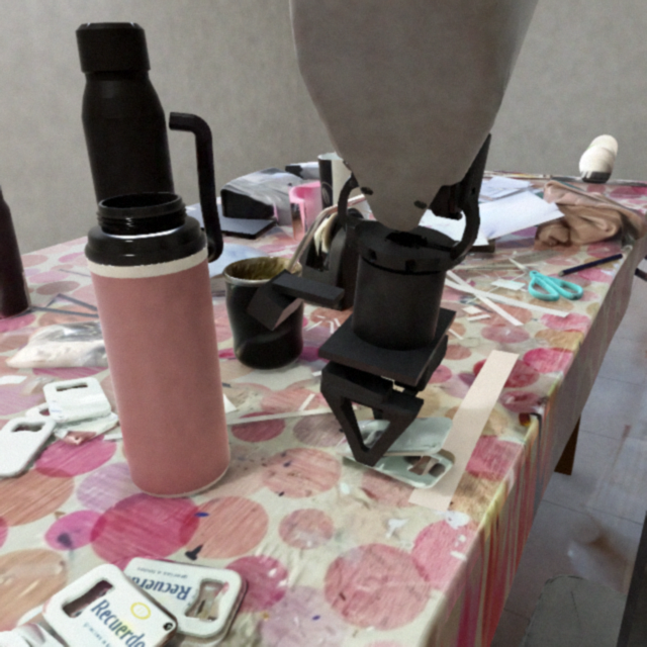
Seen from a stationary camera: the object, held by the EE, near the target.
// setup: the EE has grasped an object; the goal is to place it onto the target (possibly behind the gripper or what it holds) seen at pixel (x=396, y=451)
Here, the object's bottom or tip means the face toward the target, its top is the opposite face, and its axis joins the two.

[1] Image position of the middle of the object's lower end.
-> [394, 439]

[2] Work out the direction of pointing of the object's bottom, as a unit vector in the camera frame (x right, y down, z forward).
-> [0.27, 0.93, 0.26]

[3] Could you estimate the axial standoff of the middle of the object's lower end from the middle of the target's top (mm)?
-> 15.0

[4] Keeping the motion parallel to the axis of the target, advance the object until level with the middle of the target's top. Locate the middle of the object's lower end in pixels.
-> [393, 455]

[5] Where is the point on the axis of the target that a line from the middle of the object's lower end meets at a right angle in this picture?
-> [396, 435]

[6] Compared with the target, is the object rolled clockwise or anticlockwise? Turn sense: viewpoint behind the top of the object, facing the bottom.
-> Anticlockwise

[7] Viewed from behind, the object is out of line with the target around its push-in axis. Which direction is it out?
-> Counterclockwise

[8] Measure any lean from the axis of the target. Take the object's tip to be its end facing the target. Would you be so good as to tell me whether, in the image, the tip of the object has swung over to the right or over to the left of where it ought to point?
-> It has swung 14.7° over to the right.

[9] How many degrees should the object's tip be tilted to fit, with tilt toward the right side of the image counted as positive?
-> -14.7°

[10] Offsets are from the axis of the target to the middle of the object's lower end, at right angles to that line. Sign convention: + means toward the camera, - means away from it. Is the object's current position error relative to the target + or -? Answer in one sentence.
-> The error is +.

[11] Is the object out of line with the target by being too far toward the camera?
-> Yes

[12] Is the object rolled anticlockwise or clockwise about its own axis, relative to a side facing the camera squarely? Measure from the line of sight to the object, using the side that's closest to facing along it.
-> Clockwise

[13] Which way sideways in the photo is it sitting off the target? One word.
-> left

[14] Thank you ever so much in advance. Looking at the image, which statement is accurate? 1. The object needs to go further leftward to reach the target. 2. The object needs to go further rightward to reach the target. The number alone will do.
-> 2

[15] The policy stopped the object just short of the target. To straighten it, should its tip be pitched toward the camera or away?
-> Its tip should be pitched away from the camera.

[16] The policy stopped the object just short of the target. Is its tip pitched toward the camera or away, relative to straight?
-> Its tip is pitched toward the camera.
